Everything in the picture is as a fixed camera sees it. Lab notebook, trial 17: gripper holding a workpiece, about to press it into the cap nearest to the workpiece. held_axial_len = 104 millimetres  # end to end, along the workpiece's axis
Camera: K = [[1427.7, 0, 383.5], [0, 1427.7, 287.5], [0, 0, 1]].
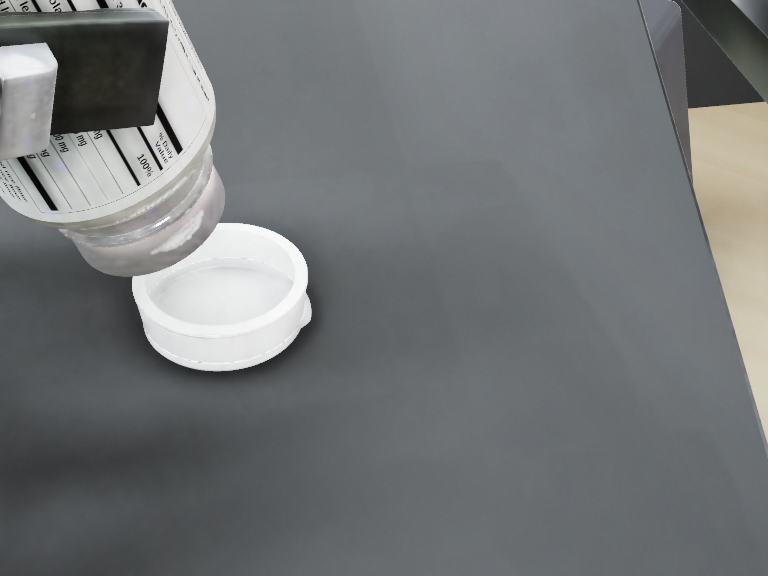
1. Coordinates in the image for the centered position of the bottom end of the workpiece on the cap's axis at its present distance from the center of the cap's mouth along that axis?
(213, 206)

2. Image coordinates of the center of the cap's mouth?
(220, 275)

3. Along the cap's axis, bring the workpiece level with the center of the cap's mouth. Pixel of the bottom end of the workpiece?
(159, 284)

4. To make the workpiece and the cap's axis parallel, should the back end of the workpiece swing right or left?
right

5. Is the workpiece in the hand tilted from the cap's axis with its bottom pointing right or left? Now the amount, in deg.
right, 16°

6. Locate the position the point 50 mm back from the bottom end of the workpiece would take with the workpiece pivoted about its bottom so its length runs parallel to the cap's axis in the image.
(125, 17)

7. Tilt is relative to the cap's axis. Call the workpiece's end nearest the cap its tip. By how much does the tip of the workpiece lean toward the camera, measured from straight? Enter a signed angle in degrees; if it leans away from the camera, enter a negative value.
-8°

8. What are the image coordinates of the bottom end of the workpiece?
(150, 215)

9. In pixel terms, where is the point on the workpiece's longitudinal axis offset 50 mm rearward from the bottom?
(56, 51)

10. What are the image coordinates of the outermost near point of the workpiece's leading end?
(159, 271)

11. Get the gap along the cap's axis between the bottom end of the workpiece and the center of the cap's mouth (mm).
20.4 mm

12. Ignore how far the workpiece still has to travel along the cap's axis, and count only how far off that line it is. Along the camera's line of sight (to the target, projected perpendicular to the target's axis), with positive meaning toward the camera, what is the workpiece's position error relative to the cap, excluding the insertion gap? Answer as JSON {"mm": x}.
{"mm": 0.8}

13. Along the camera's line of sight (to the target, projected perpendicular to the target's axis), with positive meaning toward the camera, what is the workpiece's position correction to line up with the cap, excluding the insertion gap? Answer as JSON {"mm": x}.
{"mm": -0.8}

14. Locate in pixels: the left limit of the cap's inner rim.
(144, 284)

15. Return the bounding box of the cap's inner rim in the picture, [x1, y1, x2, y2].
[144, 229, 295, 325]

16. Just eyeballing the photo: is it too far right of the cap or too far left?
It's too far left.

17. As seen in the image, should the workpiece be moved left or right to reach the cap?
Right

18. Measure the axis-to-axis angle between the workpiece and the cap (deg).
18°
